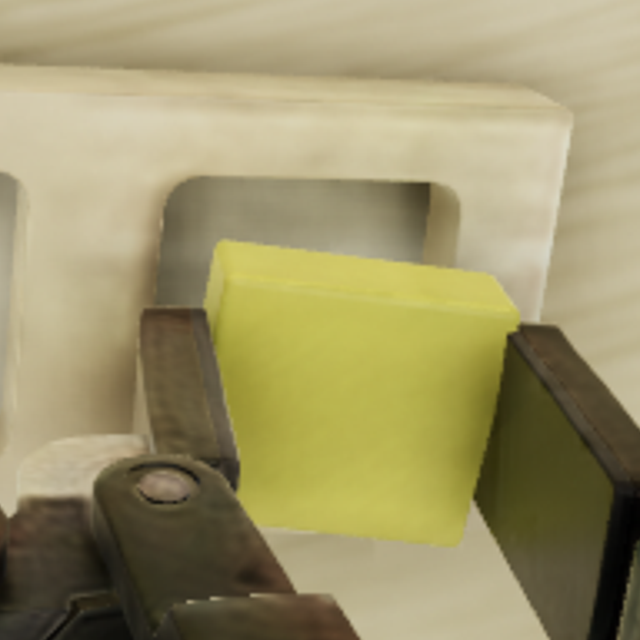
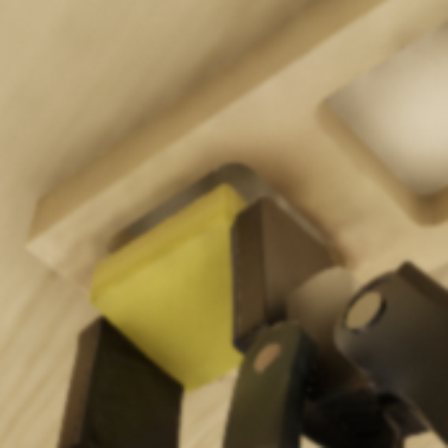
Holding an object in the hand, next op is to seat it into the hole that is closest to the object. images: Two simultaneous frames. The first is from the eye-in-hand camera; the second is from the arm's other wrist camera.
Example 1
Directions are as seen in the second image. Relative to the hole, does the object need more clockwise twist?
No.
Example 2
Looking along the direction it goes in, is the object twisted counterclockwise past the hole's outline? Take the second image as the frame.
No.
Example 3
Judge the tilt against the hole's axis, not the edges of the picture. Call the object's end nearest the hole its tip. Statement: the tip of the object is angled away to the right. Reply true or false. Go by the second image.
false
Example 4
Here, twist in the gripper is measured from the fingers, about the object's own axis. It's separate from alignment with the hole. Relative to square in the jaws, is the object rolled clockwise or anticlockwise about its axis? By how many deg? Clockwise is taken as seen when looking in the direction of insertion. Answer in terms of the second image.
6° clockwise
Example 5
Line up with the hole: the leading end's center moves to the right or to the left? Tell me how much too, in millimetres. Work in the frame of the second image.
3.8 mm right
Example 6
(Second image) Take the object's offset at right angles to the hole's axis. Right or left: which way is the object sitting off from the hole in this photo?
left
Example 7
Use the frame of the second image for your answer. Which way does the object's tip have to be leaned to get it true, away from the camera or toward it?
Toward
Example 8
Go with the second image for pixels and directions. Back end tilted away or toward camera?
toward
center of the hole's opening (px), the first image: [301, 326]
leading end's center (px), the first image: [329, 372]
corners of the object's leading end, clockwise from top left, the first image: [215, 235], [495, 271], [436, 500], [170, 469]
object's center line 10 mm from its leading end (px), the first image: [346, 414]
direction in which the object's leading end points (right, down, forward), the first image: [-0.03, -0.32, 0.95]
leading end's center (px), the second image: [207, 274]
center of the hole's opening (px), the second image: [229, 258]
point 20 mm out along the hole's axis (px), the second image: [222, 336]
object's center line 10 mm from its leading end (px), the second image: [205, 308]
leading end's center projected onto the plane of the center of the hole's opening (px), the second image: [209, 252]
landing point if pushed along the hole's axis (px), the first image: [314, 352]
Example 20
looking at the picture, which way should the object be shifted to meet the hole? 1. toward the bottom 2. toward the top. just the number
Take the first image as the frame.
2
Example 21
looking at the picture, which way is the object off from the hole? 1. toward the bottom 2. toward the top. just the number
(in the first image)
1
